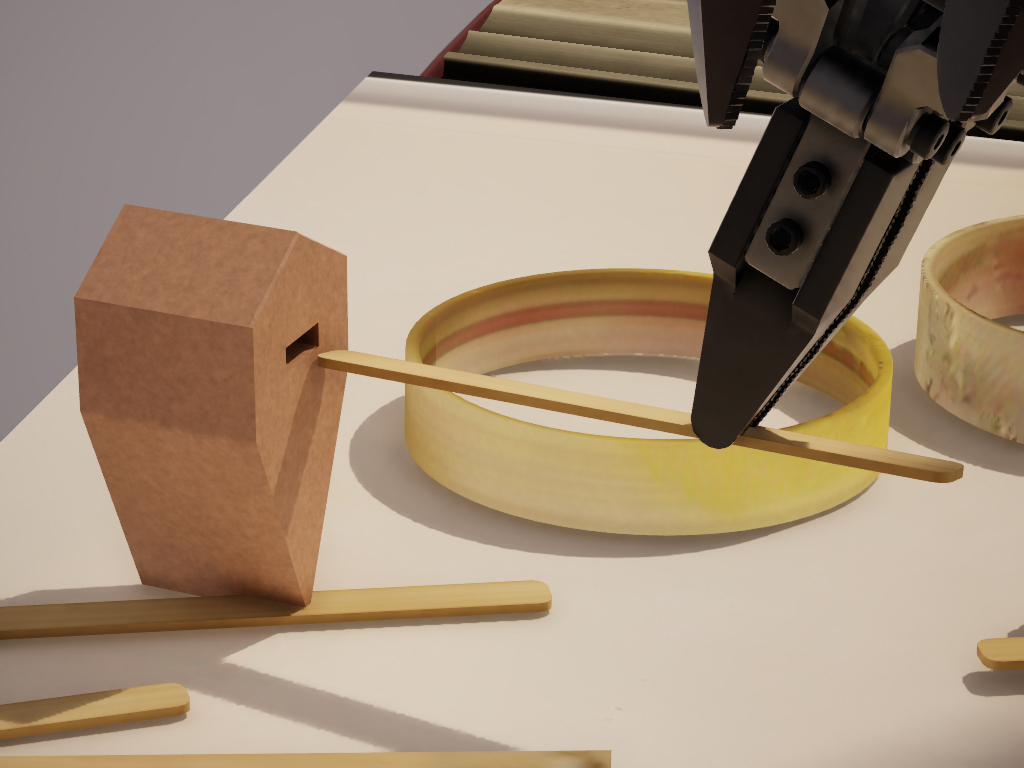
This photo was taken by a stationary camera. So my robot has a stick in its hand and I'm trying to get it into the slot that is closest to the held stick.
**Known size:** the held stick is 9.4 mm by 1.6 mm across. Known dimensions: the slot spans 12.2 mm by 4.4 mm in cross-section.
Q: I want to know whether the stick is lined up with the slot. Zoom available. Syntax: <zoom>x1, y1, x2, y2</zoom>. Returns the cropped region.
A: <zoom>230, 230, 520, 520</zoom>
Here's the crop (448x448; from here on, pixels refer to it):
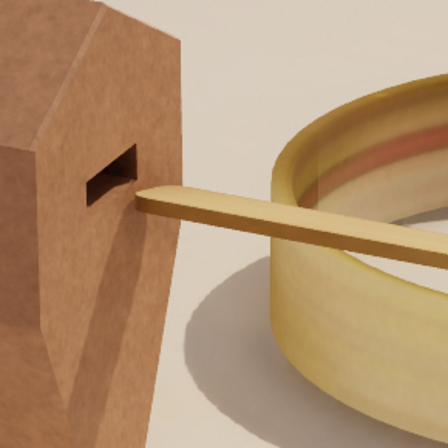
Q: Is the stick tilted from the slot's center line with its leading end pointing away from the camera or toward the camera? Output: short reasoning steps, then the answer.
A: If it were straight, the stick would be seen about 66° from end-on
It's seen about 59° from end-on
Its rear end leans 66 - 59 = 7° toward the camera, so its leading end points away from the camera
So: Away
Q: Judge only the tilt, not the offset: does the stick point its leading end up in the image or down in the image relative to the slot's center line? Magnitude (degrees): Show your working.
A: Leading end at [148, 196]
30 mm back along its center line: [388, 241]
If it were straight, that would be at [401, 240]
The difference has a component of 2.5 px down in the image
At about 9.4 px/mm, that's 2.5 / 9.4 = 0.3 mm
Its rear end leans asin(0.3 / 30) = 1° that way, so its leading end points up in the image
So: Up, 1°
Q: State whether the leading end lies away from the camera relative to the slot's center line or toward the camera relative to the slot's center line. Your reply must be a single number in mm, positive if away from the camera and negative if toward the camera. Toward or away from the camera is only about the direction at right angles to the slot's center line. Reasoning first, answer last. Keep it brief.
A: Leading end at [148, 196], slot at [112, 181]
Gap along the axis ≈ 0.8 mm
Pushed straight in, it lands at [141, 195]
Its miss has a component of 31.7 px away from the camera
Scale that way ≈ 3.83 px/mm
Offset = 31.7 / 3.83 = 8.3 mm
So: 8.3
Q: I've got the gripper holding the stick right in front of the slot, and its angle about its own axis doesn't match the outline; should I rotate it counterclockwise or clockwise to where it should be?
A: Rotate it 13° counterclockwise.
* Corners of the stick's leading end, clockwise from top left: [127, 194], [170, 183], [169, 198], [126, 209]
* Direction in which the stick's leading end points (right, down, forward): [-0.88, -0.16, 0.46]
